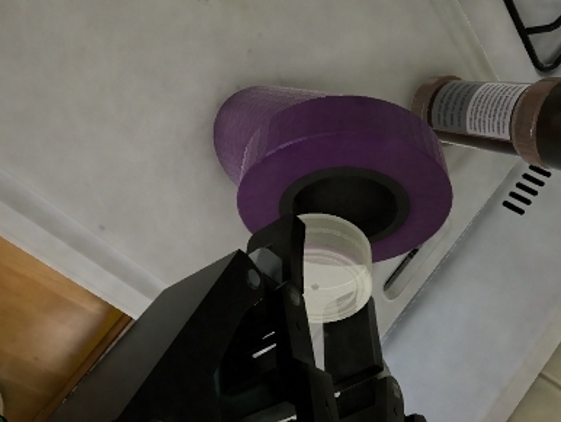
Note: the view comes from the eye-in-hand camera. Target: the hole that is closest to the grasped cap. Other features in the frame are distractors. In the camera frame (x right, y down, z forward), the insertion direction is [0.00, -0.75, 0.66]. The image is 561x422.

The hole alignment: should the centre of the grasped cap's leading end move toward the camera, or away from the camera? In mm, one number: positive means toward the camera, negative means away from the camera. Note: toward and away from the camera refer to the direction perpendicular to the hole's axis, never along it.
-1.0

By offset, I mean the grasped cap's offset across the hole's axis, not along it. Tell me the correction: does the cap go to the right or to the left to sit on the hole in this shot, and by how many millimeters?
To the right, 11.5 millimeters

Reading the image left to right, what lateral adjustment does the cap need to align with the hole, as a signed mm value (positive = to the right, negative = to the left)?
+11.5 mm

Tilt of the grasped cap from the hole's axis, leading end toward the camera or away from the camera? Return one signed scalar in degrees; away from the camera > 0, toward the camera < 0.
12.4

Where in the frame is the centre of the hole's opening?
x=344, y=211

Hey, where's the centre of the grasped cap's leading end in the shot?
x=317, y=253

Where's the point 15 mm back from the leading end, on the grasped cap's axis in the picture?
x=315, y=282

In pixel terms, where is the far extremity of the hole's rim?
x=343, y=241

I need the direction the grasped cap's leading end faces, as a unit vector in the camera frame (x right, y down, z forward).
[0.03, -0.59, 0.81]

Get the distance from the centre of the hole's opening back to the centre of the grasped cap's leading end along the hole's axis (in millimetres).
22.7 mm

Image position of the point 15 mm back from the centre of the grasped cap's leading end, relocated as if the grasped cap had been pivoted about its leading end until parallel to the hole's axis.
x=317, y=287

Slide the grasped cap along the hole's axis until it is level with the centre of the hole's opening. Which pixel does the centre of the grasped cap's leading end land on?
x=318, y=210
